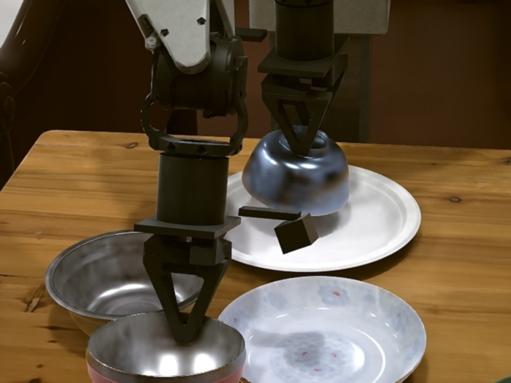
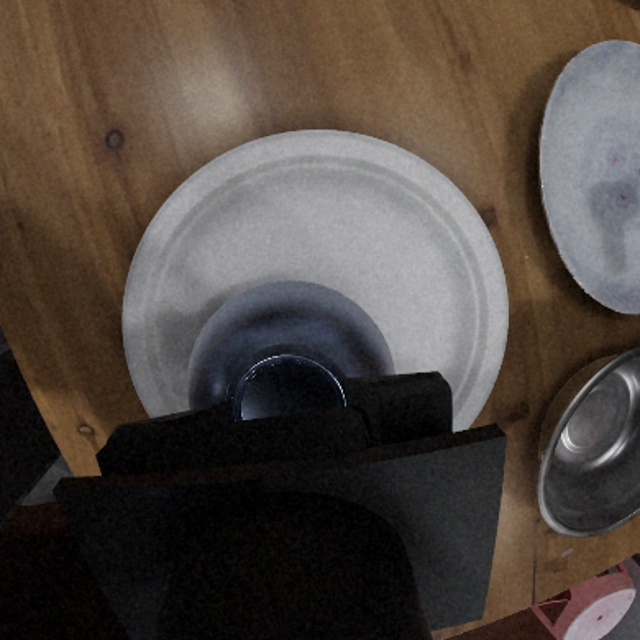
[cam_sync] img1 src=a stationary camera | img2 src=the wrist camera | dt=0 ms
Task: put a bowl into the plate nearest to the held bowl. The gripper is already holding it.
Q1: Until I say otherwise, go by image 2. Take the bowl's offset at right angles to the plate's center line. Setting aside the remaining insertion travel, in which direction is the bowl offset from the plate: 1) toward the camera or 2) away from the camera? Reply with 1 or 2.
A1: 2
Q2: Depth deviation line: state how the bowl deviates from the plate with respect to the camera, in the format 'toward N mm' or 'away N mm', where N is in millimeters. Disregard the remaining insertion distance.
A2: away 18.7 mm
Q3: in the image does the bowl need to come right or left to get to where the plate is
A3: right
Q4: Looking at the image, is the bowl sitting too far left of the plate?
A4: Yes
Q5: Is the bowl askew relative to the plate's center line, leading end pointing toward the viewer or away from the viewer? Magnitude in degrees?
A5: away, 12°
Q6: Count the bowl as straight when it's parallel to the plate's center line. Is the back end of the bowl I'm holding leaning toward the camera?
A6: Yes.
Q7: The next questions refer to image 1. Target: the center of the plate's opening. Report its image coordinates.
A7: (306, 211)
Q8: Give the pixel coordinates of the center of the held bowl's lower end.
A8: (295, 186)
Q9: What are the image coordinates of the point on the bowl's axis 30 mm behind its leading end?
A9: (300, 162)
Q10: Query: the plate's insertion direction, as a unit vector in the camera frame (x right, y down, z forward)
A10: [0.02, 0.88, 0.47]
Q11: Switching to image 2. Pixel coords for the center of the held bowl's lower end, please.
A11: (291, 384)
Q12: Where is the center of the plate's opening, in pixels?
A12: (321, 339)
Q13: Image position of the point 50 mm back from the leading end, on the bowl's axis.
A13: (289, 406)
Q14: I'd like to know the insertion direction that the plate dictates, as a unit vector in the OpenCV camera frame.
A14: [0.00, -0.25, 0.97]
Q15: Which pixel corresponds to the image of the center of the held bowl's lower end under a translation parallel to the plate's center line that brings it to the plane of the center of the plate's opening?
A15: (291, 373)
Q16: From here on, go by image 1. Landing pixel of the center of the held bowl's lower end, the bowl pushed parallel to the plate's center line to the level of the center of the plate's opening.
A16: (295, 200)
